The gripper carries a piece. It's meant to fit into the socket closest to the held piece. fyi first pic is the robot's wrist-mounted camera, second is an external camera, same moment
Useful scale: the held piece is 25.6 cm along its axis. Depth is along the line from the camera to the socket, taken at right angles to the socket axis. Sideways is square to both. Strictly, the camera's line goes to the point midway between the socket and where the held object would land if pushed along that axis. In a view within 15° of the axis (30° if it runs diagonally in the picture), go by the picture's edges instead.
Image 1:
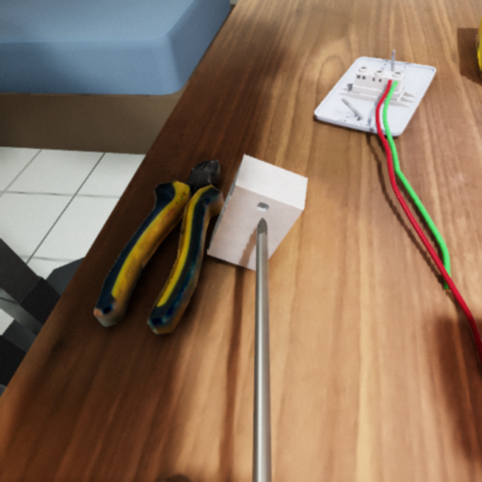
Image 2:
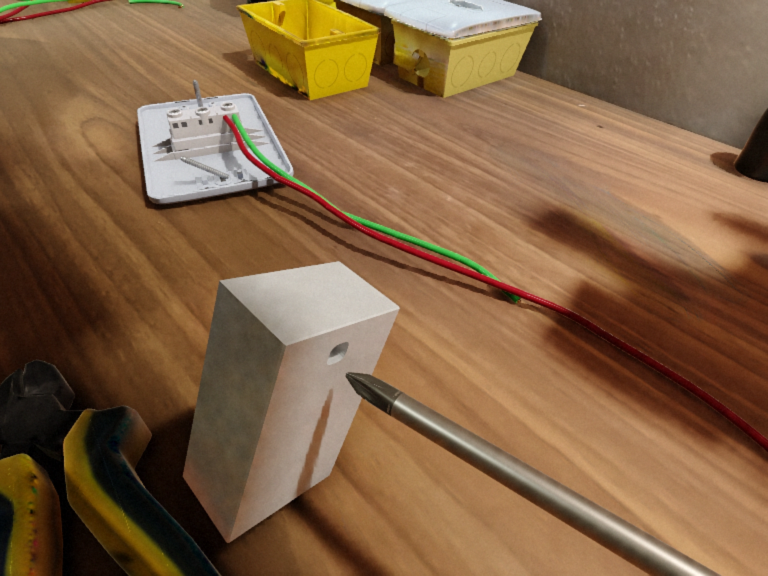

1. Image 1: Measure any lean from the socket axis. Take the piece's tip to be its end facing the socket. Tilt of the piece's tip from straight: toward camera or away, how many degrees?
Away, 8°

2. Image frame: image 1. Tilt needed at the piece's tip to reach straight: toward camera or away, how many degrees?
Toward, 8°

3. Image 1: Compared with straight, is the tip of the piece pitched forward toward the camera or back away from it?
The tip is pitched back away from the camera.

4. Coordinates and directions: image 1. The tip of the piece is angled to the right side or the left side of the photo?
It is angled to the left side.

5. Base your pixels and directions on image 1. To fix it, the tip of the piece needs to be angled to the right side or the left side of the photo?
It needs to be angled to the right side.

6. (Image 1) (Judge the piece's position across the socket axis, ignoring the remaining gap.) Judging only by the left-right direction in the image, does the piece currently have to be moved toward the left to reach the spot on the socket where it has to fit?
Yes

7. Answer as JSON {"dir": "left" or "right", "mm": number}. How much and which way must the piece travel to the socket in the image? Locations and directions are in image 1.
{"dir": "left", "mm": 1}

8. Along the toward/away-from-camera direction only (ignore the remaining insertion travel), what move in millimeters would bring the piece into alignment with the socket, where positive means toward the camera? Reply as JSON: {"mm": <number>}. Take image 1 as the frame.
{"mm": 5}

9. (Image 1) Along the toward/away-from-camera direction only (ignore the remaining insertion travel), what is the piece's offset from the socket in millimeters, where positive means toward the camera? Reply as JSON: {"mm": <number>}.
{"mm": -5}
